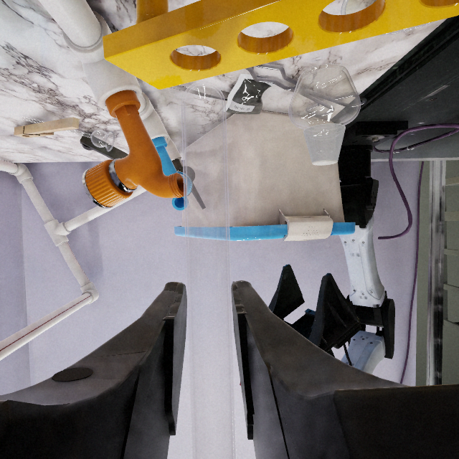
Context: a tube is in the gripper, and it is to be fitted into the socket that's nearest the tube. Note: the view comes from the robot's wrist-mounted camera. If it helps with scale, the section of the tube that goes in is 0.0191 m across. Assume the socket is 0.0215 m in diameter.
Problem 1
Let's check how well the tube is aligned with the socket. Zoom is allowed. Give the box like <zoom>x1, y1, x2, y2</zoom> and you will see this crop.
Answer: <zoom>30, 0, 300, 270</zoom>
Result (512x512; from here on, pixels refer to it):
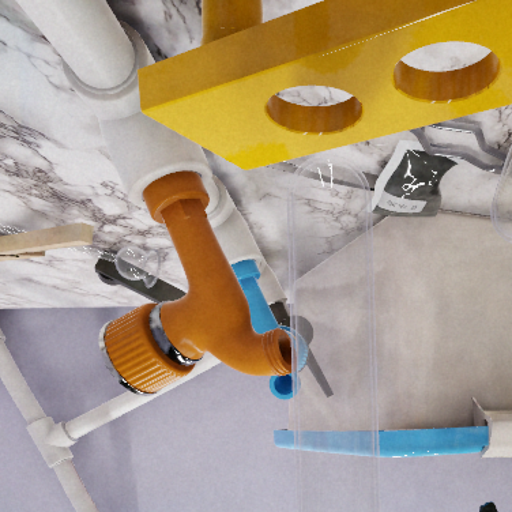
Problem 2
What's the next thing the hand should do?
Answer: Move the tube 2.8 mm left. Then slide it straight in.
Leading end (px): (328, 158)
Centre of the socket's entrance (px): (314, 112)
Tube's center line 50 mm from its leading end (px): (334, 374)
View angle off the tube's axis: 66.4°
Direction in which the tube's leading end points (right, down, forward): [-0.03, -1.00, -0.01]
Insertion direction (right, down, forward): [-0.03, -1.00, -0.02]
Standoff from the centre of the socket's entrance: 10.5 mm
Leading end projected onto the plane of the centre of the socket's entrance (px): (326, 112)
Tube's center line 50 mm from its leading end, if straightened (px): (334, 374)
